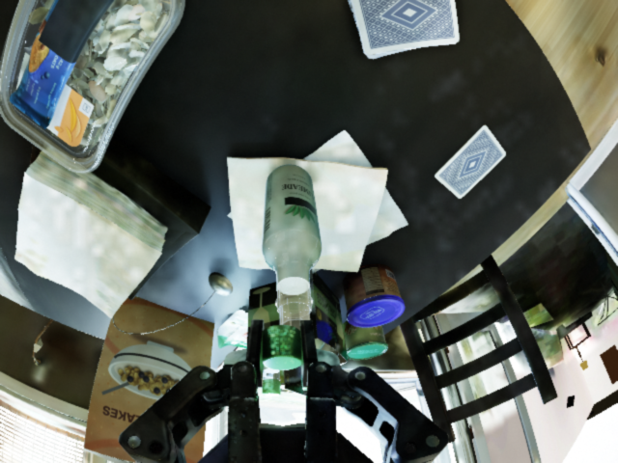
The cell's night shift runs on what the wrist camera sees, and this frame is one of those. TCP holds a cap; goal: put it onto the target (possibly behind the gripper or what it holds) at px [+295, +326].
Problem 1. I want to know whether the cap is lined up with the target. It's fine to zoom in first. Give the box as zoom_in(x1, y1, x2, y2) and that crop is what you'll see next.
zoom_in(220, 290, 330, 400)
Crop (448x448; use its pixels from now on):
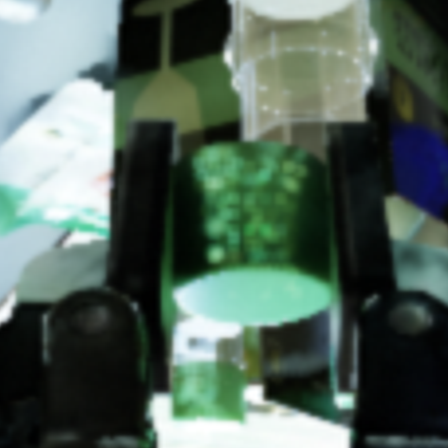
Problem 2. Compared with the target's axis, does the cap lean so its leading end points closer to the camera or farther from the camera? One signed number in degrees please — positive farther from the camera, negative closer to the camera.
4
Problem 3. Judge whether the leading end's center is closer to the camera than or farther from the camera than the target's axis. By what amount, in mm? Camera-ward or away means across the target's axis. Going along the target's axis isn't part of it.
Closer, 4 mm
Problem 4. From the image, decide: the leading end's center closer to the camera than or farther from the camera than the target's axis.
Closer
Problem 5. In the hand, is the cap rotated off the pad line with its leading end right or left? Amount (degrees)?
Left, 1°
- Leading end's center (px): [248, 180]
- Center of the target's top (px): [307, 145]
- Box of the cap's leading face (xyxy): [165, 138, 331, 217]
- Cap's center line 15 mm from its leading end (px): [251, 269]
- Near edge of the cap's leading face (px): [245, 138]
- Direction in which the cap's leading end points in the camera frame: [-0.08, -0.65, 0.76]
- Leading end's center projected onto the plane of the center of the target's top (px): [247, 136]
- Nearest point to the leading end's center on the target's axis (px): [310, 189]
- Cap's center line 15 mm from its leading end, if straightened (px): [251, 271]
